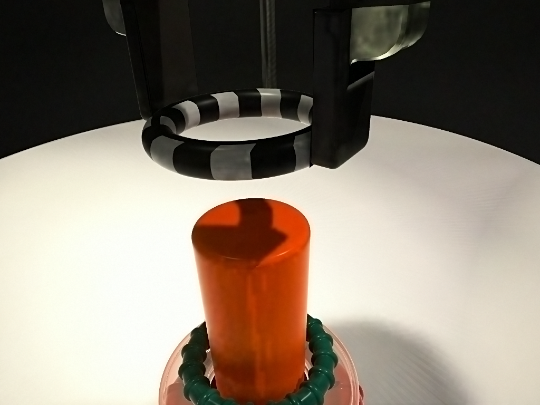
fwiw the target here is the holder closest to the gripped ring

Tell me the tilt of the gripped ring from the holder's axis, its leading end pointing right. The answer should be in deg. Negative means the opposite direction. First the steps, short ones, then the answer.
Leading end at x=244, y=142
10 mm back along its center line: x=242, y=111
If it were straight, that would be at x=242, y=111
The difference has a component of 0.4 px left
At about 3.36 px/mm, that's 0.4 / 3.36 = 0.1 mm
Its rear end leans asin(0.1 / 10) = 1° that way, so its leading end points right
=> 1

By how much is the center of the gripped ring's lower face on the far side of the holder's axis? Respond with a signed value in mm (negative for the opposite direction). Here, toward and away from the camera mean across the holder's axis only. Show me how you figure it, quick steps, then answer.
Leading end at x=244, y=142, holder at x=250, y=223
Gap along the axis ≈ 28.2 mm
Pushed straight on, it lands at x=249, y=219
Its miss has a component of 3.5 px away from the camera
Scale that way ≈ 1.57 px/mm
Offset = 3.5 / 1.57 = 2.2 mm
=> 2.2

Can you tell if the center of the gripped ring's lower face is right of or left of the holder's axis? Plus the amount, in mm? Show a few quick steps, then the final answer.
Leading end at x=244, y=142, holder at x=250, y=223
Gap along the axis ≈ 28.2 mm
Pushed straight on, it lands at x=249, y=219
Its miss has a component of 0.4 px left
Scale that way ≈ 2.94 px/mm
Offset = 0.4 / 2.94 = 0.1 mm
=> Left, 0.1 mm

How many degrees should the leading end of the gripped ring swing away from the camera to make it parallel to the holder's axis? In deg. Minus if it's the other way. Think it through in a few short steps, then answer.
If it were straight, the gripped ring would be seen about 68° from end-on
It's seen about 68° from end-on
Its rear end leans 68 - 68 = 0°
=> 0

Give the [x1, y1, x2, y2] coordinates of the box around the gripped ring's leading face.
[150, 113, 338, 185]

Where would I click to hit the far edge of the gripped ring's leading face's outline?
x=243, y=114

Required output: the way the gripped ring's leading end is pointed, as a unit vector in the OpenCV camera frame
[0.04, 0.87, 0.49]

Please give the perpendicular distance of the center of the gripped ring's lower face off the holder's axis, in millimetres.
2.2 mm

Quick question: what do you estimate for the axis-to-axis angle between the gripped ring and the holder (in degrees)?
1°
